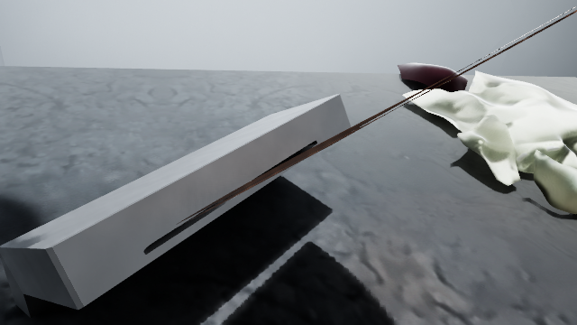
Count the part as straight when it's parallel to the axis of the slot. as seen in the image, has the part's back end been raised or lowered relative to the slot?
it's been raised.
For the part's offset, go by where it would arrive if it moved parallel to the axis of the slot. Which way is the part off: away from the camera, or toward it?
away
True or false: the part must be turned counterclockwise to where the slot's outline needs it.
True
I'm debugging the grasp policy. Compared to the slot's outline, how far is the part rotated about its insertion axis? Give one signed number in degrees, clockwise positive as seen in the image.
4.5°
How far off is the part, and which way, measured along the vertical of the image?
1 mm toward the top
